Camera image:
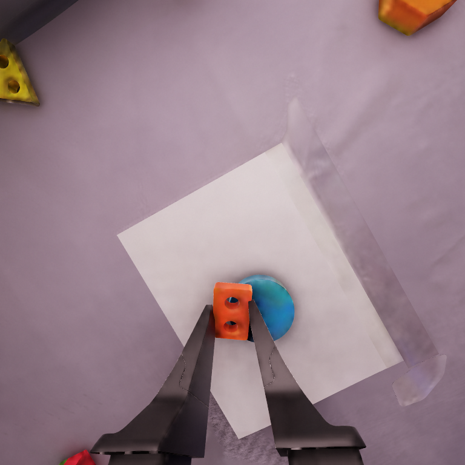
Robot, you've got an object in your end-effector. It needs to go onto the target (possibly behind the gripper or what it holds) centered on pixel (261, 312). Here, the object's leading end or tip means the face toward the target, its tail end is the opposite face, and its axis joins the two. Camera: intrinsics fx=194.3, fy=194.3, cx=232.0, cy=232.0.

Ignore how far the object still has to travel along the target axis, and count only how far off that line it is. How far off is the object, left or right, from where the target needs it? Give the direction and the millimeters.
22 mm left

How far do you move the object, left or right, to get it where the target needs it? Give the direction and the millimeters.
22 mm right

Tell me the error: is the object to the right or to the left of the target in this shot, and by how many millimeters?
To the left, 22 millimeters

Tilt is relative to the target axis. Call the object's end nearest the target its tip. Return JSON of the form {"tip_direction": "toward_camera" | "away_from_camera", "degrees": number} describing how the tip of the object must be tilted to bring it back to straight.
{"tip_direction": "away_from_camera", "degrees": 15}

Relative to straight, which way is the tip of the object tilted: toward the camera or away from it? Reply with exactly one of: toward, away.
toward

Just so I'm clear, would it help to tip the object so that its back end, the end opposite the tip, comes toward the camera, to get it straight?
Yes

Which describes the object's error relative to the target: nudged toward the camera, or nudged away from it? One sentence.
It's nudged toward the camera.

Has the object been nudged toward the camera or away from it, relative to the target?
Toward it

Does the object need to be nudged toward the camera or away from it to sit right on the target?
Away from it

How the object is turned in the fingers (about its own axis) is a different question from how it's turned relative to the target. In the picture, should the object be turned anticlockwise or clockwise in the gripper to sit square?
anticlockwise

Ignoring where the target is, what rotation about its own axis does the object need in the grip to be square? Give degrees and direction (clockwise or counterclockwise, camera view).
13° counterclockwise

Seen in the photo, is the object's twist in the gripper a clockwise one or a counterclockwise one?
It's a clockwise twist.
